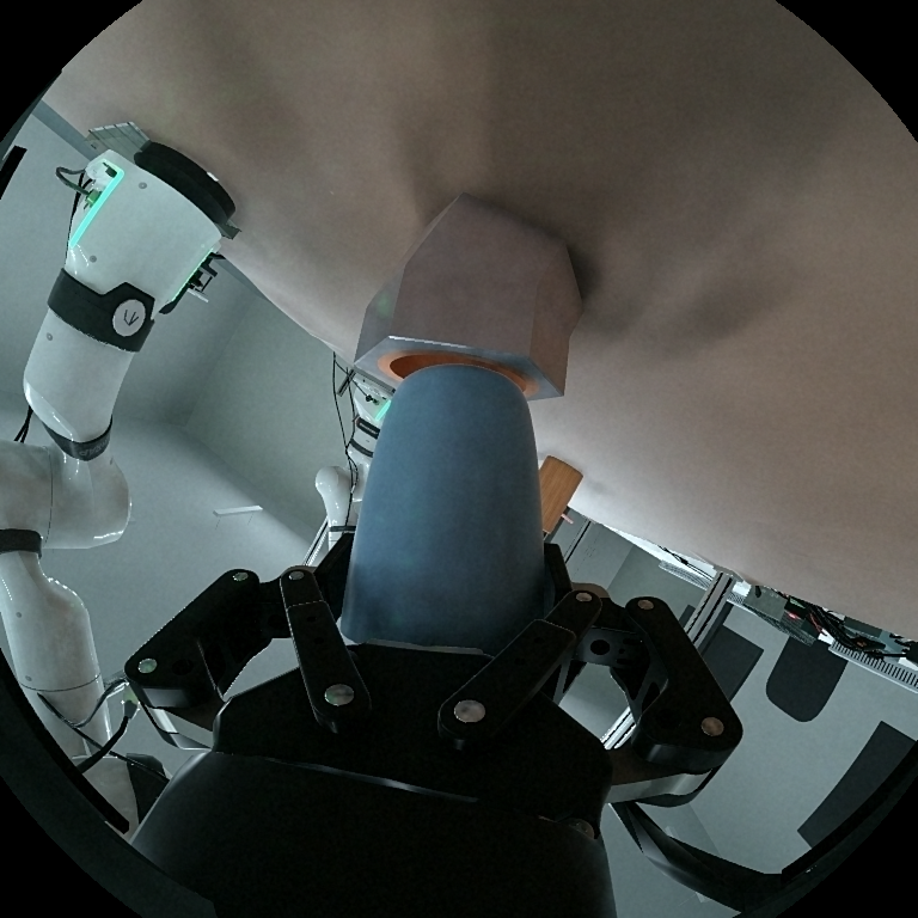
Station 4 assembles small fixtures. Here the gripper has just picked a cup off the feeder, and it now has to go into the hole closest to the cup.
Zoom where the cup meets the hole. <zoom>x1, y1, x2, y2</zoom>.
<zoom>300, 320, 810, 830</zoom>
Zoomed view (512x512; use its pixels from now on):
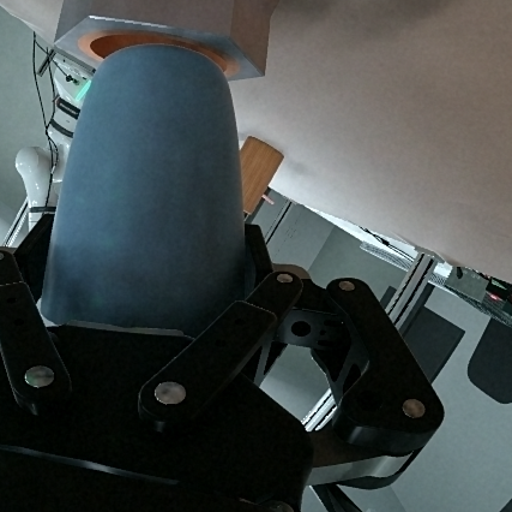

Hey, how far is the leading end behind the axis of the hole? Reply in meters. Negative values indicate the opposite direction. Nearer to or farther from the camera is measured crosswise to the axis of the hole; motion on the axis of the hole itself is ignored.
-0.0123

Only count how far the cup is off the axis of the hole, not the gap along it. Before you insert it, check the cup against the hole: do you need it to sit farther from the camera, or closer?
Farther

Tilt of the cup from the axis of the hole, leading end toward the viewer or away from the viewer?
Away

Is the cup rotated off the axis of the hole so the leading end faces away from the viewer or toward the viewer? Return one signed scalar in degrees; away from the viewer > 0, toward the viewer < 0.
13

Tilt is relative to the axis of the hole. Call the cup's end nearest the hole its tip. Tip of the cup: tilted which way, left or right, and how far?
4° to the left

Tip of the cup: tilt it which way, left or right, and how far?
4° to the right
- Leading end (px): (162, 68)
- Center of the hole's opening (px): (158, 58)
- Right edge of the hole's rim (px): (225, 70)
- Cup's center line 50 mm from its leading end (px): (153, 181)
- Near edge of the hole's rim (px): (161, 37)
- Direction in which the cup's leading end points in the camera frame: [0.08, -0.96, 0.27]
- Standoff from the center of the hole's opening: 0.0074 m
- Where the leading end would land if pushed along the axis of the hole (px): (165, 52)
